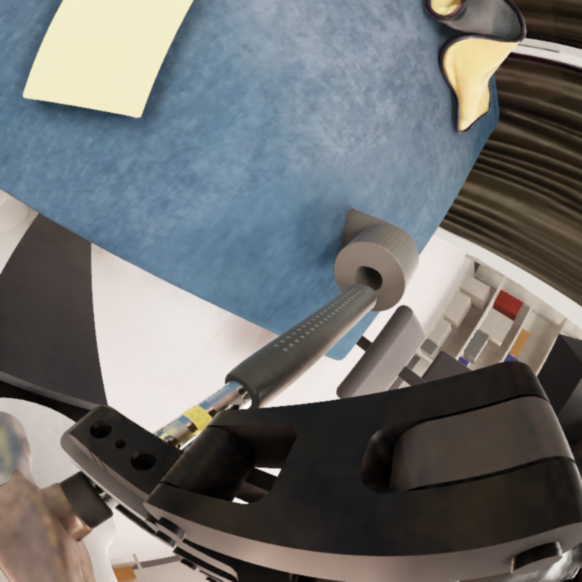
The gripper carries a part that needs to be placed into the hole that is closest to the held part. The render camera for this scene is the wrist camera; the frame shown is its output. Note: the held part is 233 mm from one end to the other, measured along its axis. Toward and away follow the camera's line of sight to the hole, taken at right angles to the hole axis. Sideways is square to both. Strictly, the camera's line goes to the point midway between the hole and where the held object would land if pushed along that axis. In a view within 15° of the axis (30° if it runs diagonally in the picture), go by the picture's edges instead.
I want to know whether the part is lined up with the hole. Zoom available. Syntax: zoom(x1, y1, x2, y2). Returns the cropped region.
zoom(260, 210, 440, 390)
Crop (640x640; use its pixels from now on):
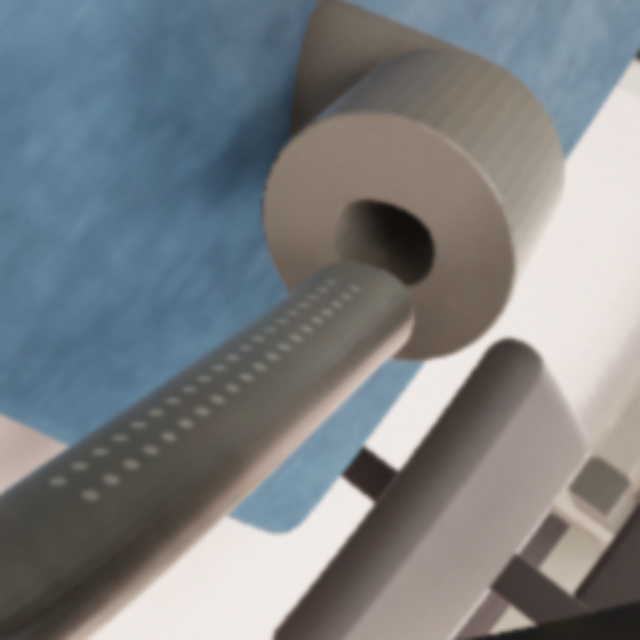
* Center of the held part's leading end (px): (364,303)
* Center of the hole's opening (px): (382,243)
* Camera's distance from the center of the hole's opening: 23.8 cm
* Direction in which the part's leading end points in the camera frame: [0.56, -0.28, 0.78]
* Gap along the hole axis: 28.2 mm
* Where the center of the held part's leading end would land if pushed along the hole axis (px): (412,243)
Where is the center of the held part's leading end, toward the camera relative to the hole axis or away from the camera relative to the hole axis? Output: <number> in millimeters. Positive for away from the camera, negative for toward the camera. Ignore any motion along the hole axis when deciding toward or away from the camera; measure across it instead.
-5.3
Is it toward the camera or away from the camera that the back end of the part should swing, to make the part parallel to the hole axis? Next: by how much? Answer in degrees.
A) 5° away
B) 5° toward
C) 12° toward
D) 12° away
D
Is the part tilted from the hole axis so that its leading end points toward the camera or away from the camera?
Away
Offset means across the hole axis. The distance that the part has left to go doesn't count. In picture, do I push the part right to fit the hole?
No
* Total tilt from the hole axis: 13°
